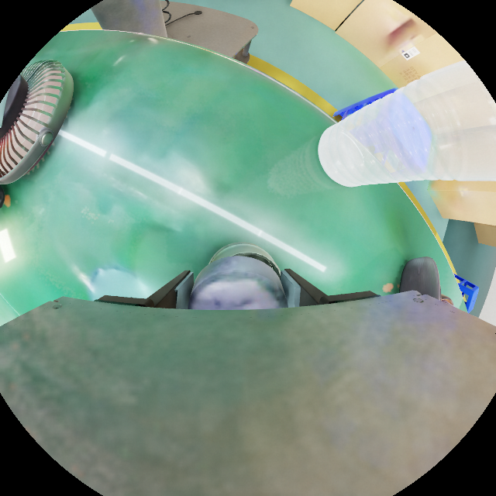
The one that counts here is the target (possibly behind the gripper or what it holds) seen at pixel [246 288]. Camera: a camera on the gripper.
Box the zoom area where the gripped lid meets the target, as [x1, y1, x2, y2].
[140, 200, 310, 370]
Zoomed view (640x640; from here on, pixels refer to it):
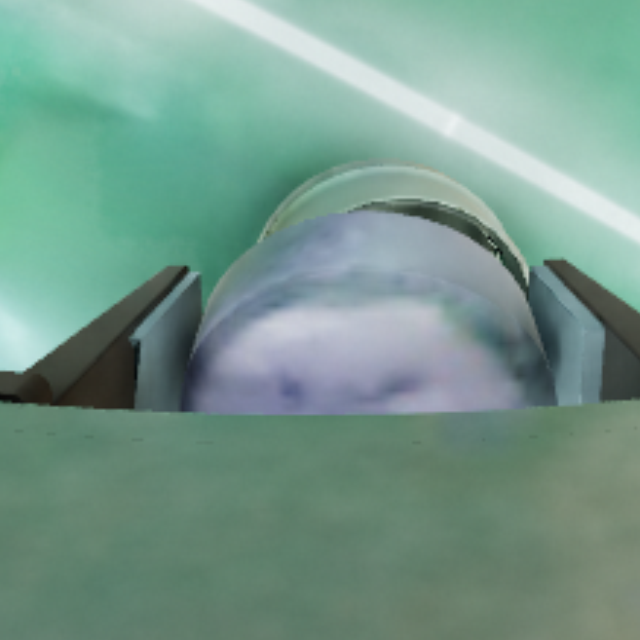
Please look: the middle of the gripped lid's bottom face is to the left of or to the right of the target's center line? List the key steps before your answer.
Leading end at x=367, y=362, target at x=400, y=334
Gap along the axis ≈ 12.8 mm
Pushed straight on, it lands at x=359, y=335
Its miss has a component of 39.0 px to the left
Scale that way ≈ 5.01 px/mm
Offset = 39.0 / 5.01 = 7.8 mm
=> Left
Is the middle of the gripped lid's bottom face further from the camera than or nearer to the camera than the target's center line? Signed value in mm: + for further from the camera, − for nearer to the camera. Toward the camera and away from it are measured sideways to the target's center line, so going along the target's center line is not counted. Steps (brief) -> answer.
Leading end at x=367, y=362, target at x=400, y=334
Gap along the axis ≈ 12.8 mm
Pushed straight on, it lands at x=359, y=335
Its miss has a component of 12.3 px nearer to the camera
Scale that way ≈ 4.56 px/mm
Offset = 12.3 / 4.56 = 2.7 mm
=> -2.7
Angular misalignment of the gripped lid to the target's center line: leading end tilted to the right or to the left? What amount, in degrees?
11° right
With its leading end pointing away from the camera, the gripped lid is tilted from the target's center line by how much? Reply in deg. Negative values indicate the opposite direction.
-11
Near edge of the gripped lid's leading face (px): x=305, y=220
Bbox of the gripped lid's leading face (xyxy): [200, 212, 535, 476]
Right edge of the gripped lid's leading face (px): x=533, y=320
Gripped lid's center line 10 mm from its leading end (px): x=368, y=398
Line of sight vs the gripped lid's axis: 39°
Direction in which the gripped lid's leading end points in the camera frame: [-0.05, -0.42, 0.91]
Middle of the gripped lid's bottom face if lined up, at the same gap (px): x=412, y=359
